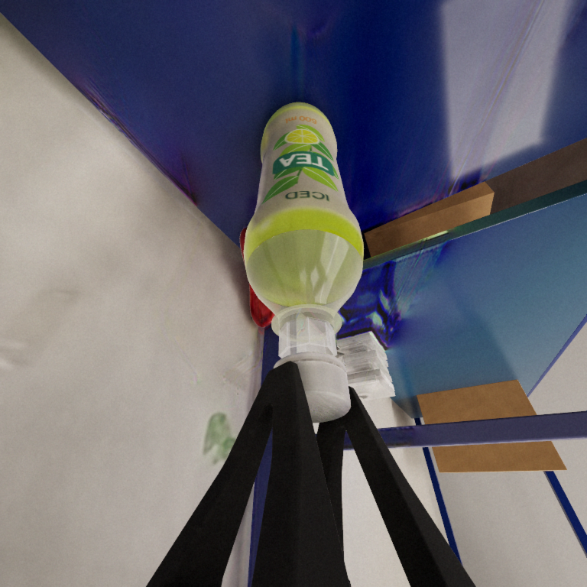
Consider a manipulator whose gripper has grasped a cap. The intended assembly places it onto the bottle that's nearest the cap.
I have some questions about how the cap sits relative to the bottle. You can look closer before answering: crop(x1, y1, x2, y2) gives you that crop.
crop(250, 330, 370, 450)
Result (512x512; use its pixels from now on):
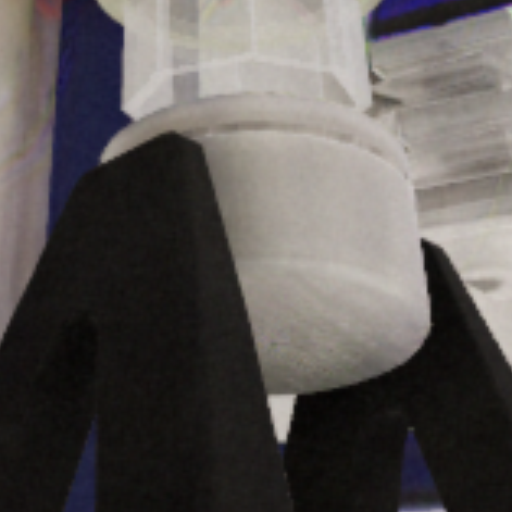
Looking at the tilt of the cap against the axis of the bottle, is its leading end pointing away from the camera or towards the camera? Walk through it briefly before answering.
If it were straight, the cap would be seen about 71° from end-on
It's seen about 62° from end-on
Its tail end leans 71 - 62 = 9° towards the camera, so its leading end points away from the camera
Final answer: away
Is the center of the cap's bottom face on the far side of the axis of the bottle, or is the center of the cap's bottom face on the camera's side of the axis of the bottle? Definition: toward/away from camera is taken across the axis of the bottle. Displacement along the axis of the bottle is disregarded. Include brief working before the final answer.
Leading end at (252, 176), bottle at (247, 107)
Gap along the axis ≈ 5.3 mm
Pushed straight on, it lands at (249, 126)
Its miss has a component of 18.3 px away from the camera
Scale that way ≈ 3.82 px/mm
Offset = 18.3 / 3.82 = 4.8 mm
Final answer: far side
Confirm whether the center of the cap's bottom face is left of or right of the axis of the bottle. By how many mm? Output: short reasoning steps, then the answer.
Leading end at (252, 176), bottle at (247, 107)
Gap along the axis ≈ 5.3 mm
Pushed straight on, it lands at (249, 126)
Its miss has a component of 1.1 px right
Scale that way ≈ 9.9 px/mm
Offset = 1.1 / 9.9 = 0.1 mm
Final answer: right, 0.1 mm
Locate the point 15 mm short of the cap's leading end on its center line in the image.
(259, 331)
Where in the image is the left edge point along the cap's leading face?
(99, 181)
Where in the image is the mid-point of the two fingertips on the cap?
(268, 206)
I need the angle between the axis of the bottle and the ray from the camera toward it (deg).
68 degrees
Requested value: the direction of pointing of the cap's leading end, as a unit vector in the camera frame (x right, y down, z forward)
[0.01, -0.70, 0.72]
